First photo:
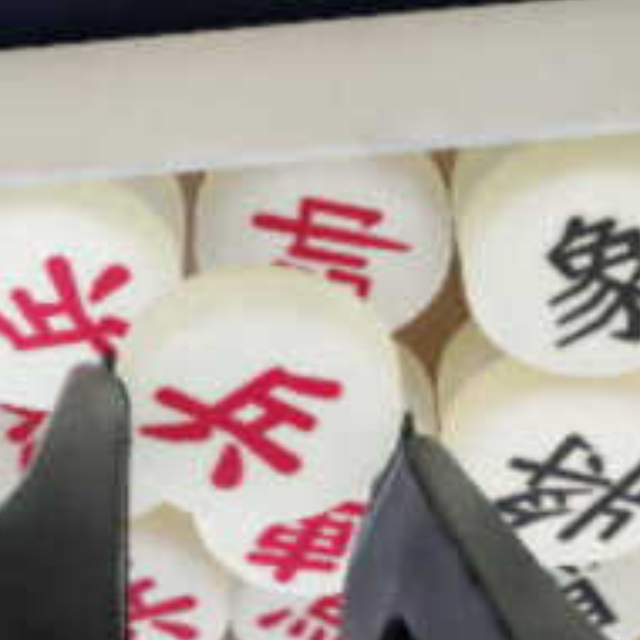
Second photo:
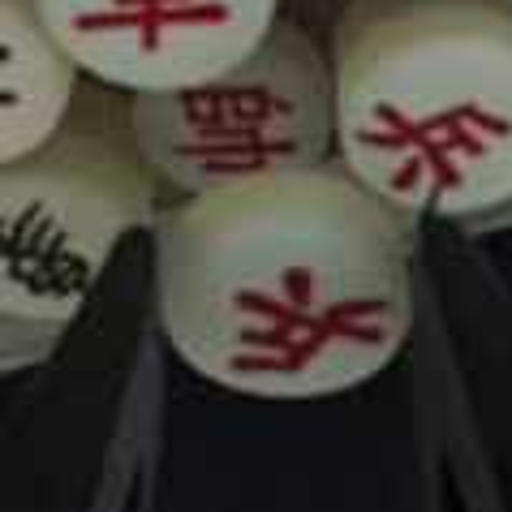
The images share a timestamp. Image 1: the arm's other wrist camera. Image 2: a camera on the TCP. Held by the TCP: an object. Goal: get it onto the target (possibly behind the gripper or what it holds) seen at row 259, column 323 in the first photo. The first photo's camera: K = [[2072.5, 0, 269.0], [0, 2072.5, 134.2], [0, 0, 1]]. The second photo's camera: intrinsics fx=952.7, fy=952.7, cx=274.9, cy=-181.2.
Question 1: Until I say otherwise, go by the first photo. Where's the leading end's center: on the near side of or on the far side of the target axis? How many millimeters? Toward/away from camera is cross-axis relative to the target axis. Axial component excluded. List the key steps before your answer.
The first photo: leading end at (257, 363), target at (323, 259)
The second photo: leading end at (286, 248), target at (231, 128)
Let g be the gap along the axis, d the offset away from the first photo's camera, and s the offset to the right in the first photo
s ≈ -6.7 mm
In the first photo it looks 9.6 mm out along the axis: 0.63 g + 0.78 d + 0.02 s = 9.6
In the second photo it looks 12.4 mm out along the axis: 0.68 g - 0.68 d + 0.28 s = 12.4
Solving: g = 18.5 mm, d = -2.5 mm
So: near side, 2.5 mm
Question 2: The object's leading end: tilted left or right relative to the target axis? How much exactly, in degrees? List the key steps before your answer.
Leading end at (257, 363)
10 mm back along its center line: (258, 438)
If it were straight, that would be at (256, 438)
The difference has a component of 1.3 px right
At about 11.07 px/mm, that's 1.3 / 11.07 = 0.1 mm
Its back end leans asin(0.1 / 10) = 1° that way, so its leading end points left
So: left, 1°
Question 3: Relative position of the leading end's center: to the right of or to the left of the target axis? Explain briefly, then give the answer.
Leading end at (257, 363), target at (323, 259)
Gap along the axis ≈ 18.4 mm
Pushed straight on, it lands at (258, 241)
Its miss has a component of 65.6 px left
Scale that way ≈ 9.82 px/mm
Offset = 65.6 / 9.82 = 6.7 mm
So: left
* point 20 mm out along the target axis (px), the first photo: (328, 393)
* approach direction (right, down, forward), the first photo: [0.00, -0.58, 0.81]
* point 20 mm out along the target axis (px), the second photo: (222, 257)
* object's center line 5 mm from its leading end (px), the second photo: (286, 287)
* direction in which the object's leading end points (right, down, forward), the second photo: [0.02, -0.42, 0.91]
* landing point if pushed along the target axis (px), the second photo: (286, 131)
